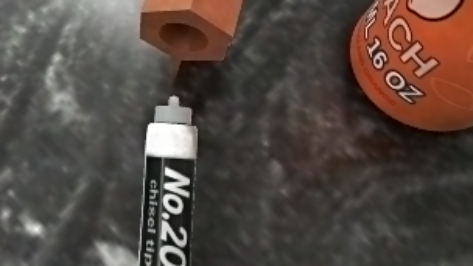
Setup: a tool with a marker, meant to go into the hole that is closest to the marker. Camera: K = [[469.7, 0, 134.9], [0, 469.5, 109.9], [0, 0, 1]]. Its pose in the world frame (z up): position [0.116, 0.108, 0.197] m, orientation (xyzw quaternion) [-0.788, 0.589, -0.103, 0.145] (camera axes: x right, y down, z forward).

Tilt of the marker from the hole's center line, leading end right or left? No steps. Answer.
left
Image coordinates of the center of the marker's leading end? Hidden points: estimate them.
(174, 95)
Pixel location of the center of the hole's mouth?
(183, 37)
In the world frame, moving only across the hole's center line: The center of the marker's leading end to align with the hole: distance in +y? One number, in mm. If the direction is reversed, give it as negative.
3
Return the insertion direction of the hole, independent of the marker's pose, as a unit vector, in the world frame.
[1.00, 0.00, 0.00]
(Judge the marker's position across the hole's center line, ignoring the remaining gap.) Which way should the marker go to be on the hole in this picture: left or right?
left
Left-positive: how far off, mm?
-3 mm
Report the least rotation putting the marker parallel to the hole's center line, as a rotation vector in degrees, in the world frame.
[0, 15, -12]
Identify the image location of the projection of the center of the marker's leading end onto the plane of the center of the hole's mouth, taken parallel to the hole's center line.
(190, 39)
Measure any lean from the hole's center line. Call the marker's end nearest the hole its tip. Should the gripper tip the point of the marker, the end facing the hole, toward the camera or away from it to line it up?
Away from it
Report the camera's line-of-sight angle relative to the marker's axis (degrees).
82 deg
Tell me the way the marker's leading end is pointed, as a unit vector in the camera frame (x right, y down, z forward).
[0.07, -0.99, 0.10]
